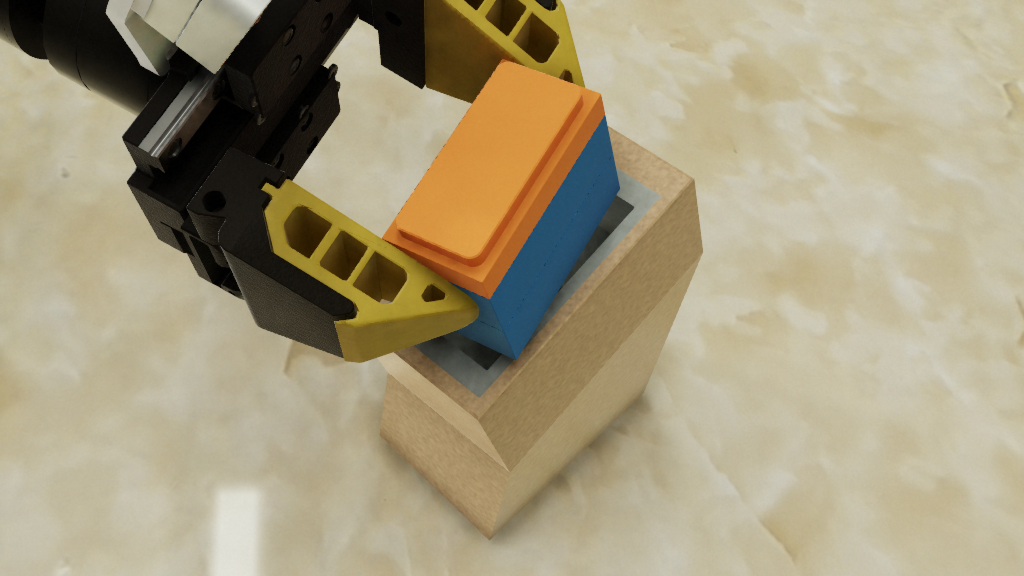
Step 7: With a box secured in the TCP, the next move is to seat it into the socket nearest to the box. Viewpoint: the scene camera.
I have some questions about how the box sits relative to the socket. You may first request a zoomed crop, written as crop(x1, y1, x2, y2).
crop(250, 0, 700, 450)
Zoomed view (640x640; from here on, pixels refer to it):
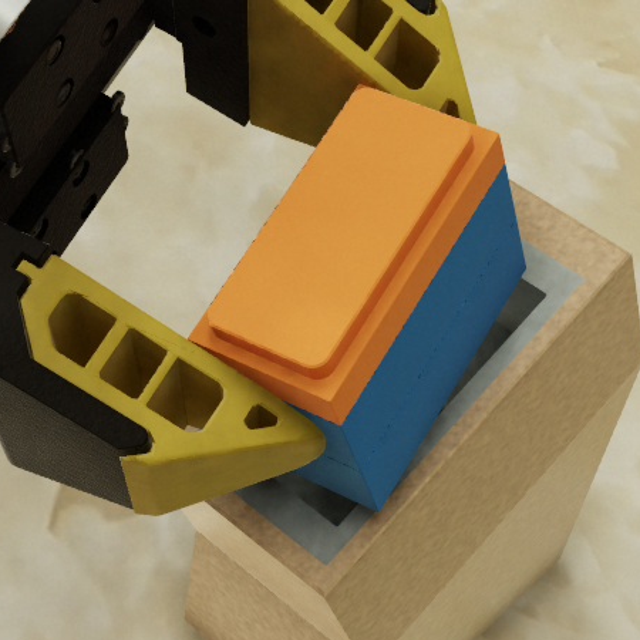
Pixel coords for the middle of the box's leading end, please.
[390, 359]
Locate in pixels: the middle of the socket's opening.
[382, 364]
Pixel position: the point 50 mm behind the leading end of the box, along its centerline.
[343, 228]
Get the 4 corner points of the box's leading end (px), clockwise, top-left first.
[400, 219], [527, 267], [379, 513], [250, 453]
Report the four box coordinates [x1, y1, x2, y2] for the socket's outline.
[216, 214, 547, 527]
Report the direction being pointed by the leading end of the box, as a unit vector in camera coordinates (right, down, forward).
[0.19, 0.46, 0.87]
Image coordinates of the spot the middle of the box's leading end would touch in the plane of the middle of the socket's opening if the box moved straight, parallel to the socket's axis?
[394, 369]
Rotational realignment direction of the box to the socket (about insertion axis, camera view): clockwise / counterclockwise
clockwise
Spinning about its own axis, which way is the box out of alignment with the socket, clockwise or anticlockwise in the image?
It's out anticlockwise.
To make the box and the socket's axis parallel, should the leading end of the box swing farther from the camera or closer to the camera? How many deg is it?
0°
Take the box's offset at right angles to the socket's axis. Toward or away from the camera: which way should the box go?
Away from the camera
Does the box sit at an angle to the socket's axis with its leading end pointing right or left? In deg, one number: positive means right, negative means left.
-1
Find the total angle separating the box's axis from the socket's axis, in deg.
1°
